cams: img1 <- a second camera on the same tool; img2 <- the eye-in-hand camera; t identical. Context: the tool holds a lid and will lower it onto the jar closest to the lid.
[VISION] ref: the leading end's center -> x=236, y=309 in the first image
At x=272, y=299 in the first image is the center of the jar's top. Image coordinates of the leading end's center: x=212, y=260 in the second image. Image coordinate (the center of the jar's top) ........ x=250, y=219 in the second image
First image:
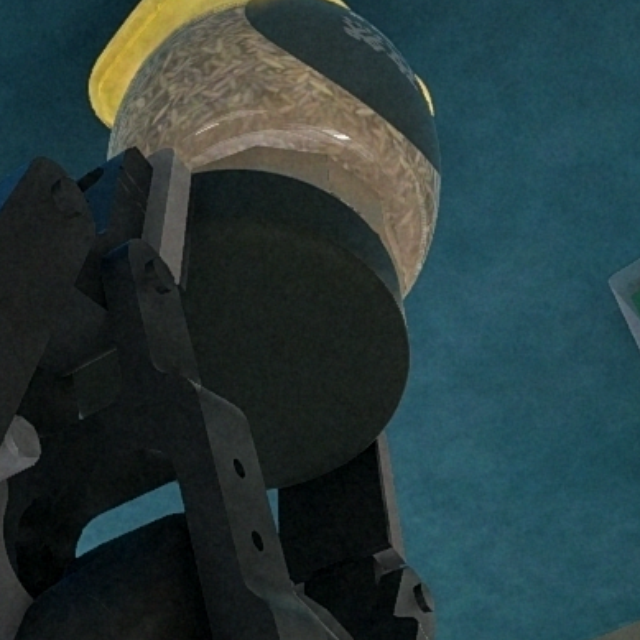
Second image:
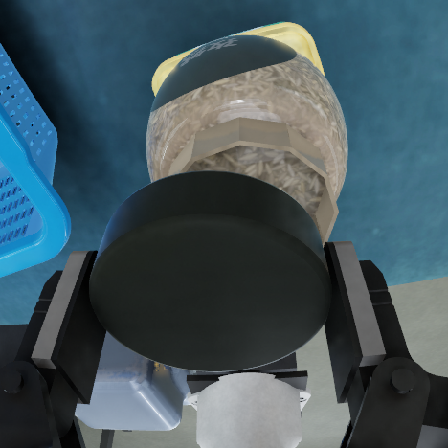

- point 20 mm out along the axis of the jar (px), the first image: x=271, y=357
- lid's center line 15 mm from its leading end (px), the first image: x=234, y=357
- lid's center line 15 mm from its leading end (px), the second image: x=210, y=301
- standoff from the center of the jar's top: 16.9 mm
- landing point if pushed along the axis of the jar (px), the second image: x=214, y=223
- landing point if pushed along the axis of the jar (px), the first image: x=239, y=263

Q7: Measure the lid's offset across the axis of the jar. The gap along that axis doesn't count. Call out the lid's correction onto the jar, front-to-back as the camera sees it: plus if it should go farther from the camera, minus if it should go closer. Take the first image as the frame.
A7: +9.0 mm

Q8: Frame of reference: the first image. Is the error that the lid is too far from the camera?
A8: No

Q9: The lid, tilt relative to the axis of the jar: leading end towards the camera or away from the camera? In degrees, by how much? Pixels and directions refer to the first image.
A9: towards, 1°

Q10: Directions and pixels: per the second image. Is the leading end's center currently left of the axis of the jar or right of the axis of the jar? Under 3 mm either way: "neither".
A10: left
